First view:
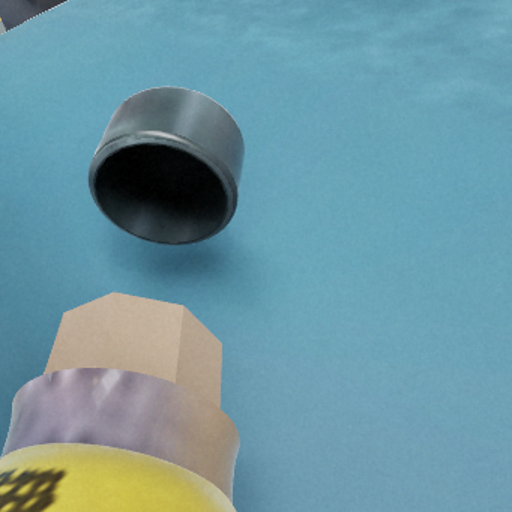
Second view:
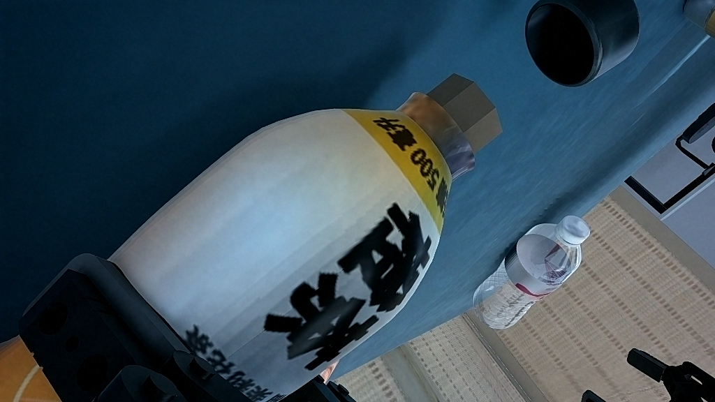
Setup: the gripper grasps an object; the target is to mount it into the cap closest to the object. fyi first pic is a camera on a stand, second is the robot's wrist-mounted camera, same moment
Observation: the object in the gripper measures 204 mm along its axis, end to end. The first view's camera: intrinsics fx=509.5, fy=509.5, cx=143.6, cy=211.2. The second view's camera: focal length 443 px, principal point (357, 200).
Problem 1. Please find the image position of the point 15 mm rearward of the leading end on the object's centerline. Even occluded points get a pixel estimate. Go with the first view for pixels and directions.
(121, 448)

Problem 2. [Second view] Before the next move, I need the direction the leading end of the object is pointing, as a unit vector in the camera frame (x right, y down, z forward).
[0.78, -0.62, 0.08]

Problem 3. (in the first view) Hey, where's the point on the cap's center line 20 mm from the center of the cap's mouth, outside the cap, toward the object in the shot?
(135, 279)

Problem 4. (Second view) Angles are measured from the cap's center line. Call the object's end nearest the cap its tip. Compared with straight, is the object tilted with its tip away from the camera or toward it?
It's tilted with its tip toward the camera.

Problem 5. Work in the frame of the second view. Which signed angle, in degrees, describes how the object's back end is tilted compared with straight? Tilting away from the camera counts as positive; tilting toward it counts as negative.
+3.6°

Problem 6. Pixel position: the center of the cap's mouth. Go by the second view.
(557, 45)

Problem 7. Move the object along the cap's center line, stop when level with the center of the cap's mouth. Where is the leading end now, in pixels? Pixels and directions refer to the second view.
(555, 55)

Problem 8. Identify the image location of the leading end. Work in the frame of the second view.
(473, 107)

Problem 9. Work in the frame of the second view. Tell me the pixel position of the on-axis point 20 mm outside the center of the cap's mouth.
(507, 77)

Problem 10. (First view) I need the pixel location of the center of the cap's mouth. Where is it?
(159, 197)

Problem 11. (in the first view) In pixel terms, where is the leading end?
(138, 346)

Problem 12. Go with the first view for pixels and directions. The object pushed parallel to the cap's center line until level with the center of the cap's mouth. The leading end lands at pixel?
(178, 195)

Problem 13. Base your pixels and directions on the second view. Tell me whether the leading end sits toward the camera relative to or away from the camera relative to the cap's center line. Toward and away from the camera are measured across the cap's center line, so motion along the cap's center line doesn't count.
away

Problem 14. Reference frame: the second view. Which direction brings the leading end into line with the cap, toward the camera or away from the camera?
toward

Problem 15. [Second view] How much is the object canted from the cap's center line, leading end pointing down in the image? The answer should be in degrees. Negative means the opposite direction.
-5.8

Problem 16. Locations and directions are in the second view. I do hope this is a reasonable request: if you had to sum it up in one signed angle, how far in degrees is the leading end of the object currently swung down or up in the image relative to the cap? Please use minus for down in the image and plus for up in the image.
+5.8°

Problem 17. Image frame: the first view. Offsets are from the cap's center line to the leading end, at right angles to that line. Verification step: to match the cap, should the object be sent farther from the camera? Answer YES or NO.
YES

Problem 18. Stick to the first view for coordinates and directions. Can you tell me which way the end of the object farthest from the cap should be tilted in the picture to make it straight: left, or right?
Left

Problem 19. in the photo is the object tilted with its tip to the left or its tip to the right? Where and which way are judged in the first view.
left
